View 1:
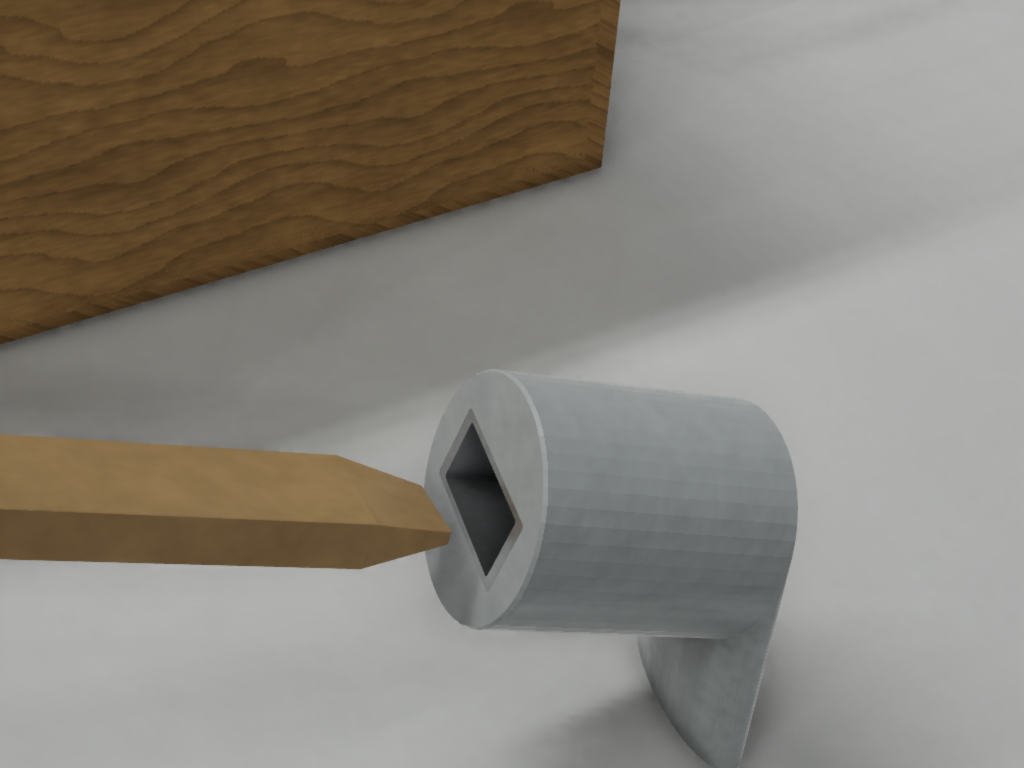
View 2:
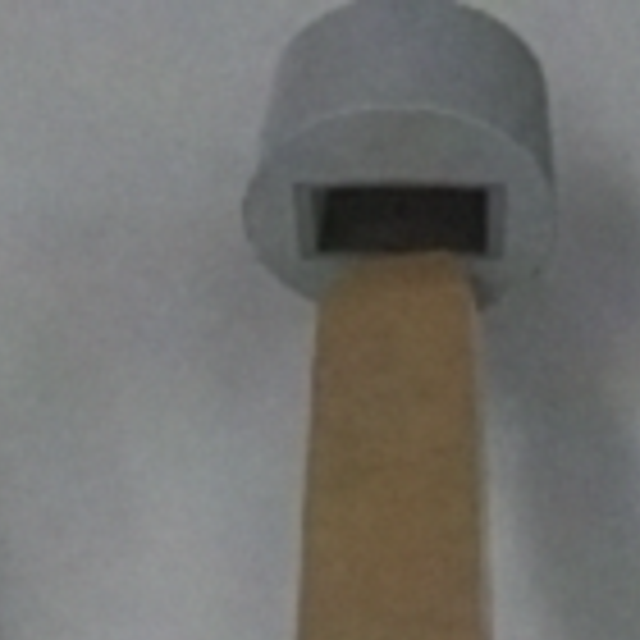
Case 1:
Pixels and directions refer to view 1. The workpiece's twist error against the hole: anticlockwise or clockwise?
The twist error is anticlockwise.
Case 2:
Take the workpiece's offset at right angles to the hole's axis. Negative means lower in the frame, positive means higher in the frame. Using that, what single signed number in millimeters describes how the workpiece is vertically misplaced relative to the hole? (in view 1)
-2.9 mm
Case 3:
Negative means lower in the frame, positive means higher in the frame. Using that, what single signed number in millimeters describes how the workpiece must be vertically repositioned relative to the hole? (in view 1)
+2.9 mm
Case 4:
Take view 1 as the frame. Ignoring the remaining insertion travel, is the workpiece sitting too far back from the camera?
Yes.
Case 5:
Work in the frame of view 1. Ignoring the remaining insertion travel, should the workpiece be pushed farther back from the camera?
No.
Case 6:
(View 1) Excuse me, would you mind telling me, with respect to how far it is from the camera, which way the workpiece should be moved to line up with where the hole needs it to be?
Nearer the camera
